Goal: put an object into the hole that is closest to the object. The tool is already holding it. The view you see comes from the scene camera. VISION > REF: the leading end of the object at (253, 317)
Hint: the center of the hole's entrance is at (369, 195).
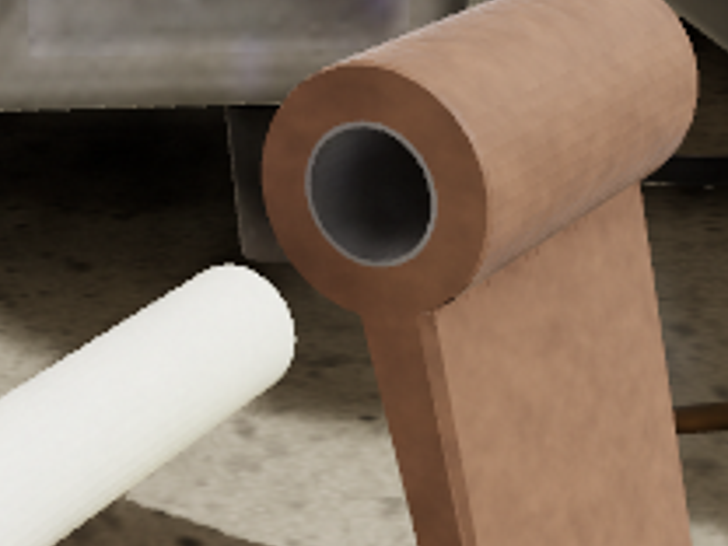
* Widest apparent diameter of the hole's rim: 140 px
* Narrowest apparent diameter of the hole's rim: 114 px
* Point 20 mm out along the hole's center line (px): (224, 270)
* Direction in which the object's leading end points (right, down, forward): [0.64, -0.42, 0.65]
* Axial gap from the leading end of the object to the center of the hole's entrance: 0.0139 m
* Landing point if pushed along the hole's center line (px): (349, 263)
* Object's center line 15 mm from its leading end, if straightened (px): (132, 385)

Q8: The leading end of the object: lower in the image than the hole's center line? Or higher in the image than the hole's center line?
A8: Lower

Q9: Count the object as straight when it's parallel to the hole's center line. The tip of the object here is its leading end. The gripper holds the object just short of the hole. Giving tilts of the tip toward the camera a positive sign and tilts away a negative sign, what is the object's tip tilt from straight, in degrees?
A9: +3°

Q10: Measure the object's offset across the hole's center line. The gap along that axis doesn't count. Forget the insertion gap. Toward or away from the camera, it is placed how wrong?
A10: Too far away from the camera

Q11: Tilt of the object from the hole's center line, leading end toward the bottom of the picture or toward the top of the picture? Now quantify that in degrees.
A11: 3° up

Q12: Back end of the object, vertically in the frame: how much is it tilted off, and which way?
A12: 3°, down
